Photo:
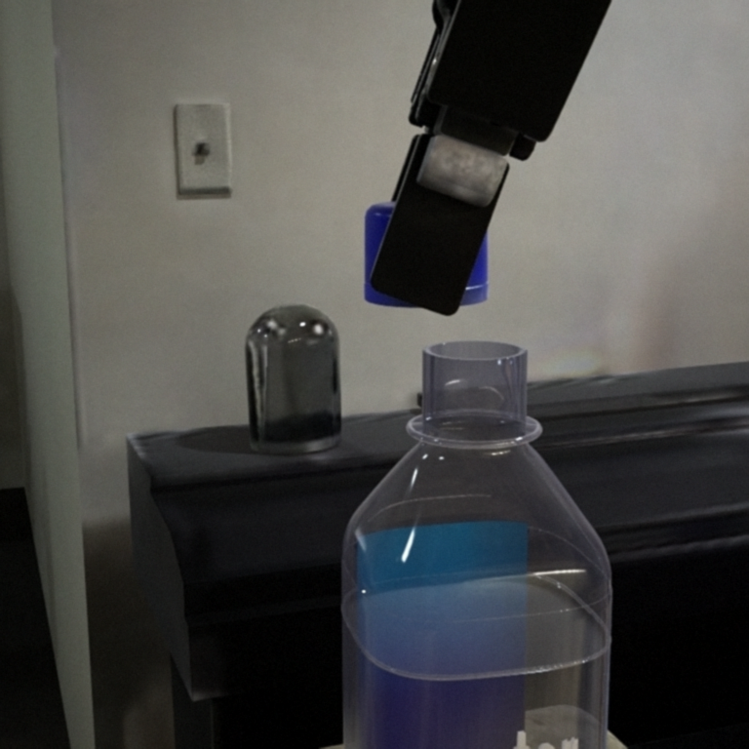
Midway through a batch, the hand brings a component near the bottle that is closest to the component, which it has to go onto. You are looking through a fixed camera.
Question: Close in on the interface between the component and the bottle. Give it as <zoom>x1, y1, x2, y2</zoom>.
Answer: <zoom>260, 190, 550, 480</zoom>
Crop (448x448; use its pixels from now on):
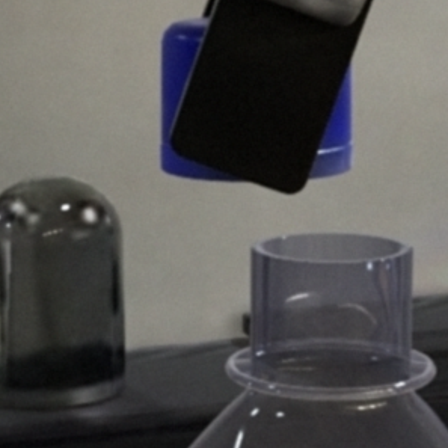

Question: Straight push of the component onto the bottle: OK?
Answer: No. Move the component 11.9 mm right and 10.9 mm toward the camera. Then slide it straight on.
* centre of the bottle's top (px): (331, 247)
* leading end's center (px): (256, 168)
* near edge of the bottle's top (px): (332, 263)
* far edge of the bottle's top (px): (329, 232)
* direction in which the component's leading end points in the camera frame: [0.01, 0.98, 0.20]
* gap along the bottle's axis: 10.7 mm
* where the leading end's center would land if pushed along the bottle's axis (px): (256, 233)
